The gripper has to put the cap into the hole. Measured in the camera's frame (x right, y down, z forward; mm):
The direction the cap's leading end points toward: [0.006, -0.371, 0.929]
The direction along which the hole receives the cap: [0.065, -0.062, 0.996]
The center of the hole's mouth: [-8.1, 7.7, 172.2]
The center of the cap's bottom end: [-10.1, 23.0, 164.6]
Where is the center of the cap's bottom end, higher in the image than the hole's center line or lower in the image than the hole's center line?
Lower
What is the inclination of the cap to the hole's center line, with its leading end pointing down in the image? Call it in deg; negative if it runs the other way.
-18
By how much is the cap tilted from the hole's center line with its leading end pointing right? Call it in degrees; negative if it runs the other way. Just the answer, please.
-3
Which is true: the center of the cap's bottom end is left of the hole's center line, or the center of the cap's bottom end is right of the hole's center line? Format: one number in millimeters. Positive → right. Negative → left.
-1.4
